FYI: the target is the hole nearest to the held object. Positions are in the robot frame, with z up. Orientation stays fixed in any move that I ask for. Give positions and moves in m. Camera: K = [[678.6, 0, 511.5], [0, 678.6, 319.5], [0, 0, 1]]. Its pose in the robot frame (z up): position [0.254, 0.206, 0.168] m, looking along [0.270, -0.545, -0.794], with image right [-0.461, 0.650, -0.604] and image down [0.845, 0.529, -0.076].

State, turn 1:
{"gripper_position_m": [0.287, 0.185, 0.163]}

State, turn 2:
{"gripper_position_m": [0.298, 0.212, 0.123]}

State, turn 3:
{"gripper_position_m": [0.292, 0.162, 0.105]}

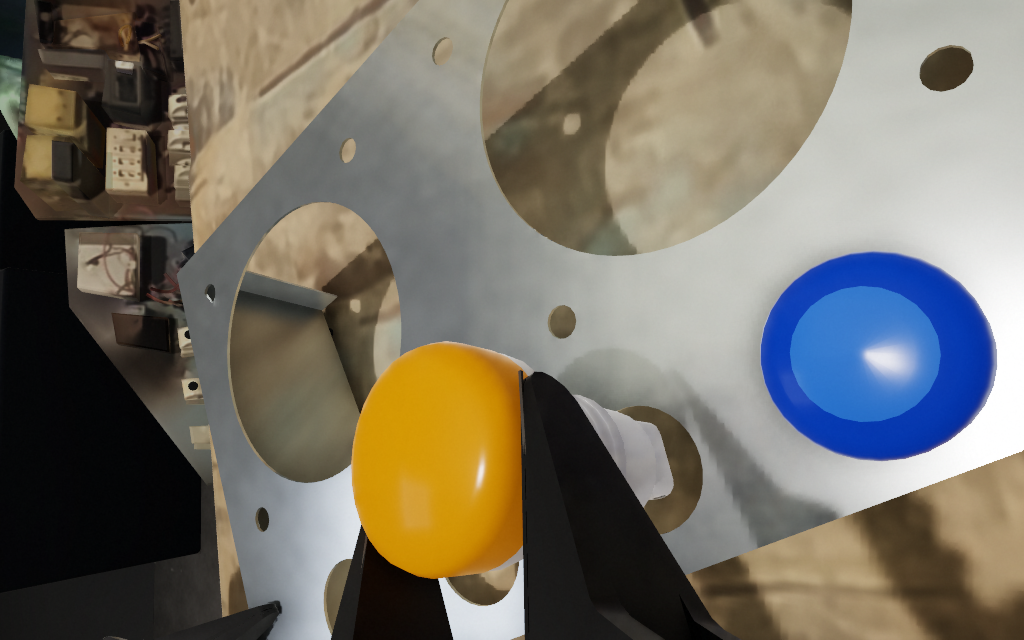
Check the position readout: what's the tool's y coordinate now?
0.162

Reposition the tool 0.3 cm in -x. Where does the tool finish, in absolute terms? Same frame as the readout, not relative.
[0.289, 0.162, 0.105]

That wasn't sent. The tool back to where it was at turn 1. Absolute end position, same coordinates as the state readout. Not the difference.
[0.287, 0.185, 0.163]

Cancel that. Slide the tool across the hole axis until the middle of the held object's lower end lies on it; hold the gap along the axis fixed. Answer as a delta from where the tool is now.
[0.000, 0.000, 0.000]
